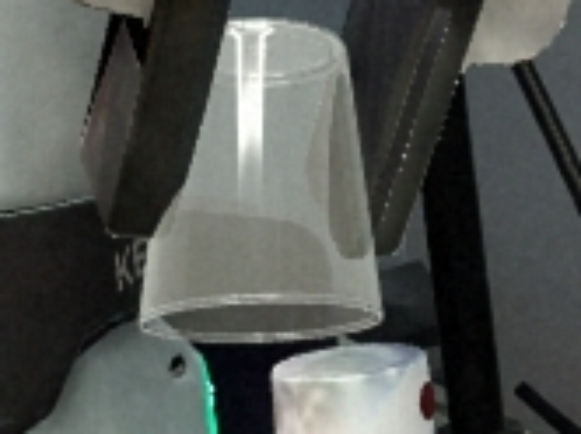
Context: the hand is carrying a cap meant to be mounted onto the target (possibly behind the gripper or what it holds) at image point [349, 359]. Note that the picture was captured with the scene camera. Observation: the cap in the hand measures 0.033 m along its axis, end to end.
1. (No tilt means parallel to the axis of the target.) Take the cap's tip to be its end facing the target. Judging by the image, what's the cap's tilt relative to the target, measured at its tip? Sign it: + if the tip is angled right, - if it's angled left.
-4°

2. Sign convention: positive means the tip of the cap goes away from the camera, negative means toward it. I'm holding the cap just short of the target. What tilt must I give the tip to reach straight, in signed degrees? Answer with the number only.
19

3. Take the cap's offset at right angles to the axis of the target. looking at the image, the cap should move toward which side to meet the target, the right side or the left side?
the right side

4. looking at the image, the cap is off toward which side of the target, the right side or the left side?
the left side

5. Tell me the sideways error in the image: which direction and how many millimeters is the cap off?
Left, 9.3 mm
